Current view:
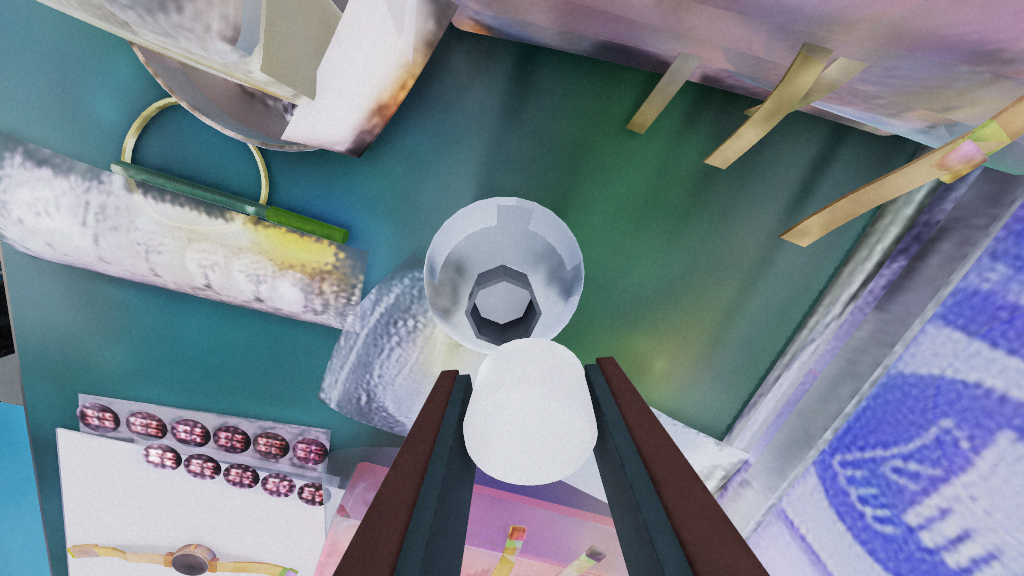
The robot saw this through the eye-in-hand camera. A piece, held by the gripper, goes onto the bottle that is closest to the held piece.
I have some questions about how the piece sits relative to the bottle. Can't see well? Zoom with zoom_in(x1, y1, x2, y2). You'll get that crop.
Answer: zoom_in(390, 220, 690, 520)
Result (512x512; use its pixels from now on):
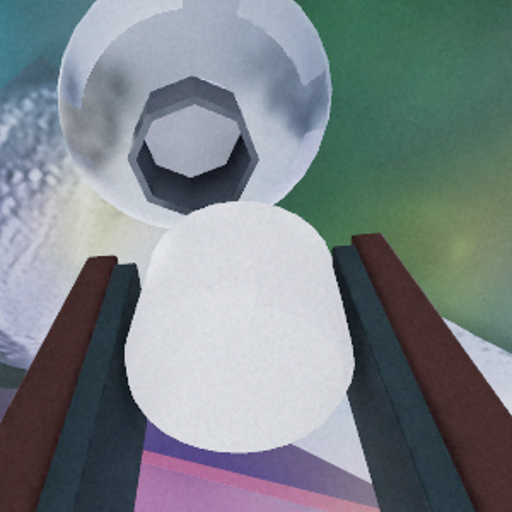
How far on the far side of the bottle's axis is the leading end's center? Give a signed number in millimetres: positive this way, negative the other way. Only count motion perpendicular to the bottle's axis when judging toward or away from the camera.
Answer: 13
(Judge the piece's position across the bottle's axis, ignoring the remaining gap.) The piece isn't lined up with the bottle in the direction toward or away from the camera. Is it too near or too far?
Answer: Too far
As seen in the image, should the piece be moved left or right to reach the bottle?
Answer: Left
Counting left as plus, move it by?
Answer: 5 mm
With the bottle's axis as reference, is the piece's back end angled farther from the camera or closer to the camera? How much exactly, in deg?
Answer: 5 degrees farther
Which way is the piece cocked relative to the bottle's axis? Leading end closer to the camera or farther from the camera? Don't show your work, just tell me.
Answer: closer
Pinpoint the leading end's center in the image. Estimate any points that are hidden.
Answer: [240, 278]
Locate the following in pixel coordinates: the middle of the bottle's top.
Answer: [194, 159]
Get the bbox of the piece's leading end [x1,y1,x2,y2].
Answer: [148, 201, 333, 345]
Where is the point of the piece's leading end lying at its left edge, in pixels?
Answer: [149, 286]
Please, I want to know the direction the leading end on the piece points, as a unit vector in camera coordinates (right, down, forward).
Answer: [0.02, -0.41, 0.91]
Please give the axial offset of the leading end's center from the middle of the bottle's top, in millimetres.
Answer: 19
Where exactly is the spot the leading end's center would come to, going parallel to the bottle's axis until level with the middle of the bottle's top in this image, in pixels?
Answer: [228, 216]
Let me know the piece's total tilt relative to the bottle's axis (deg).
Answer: 7
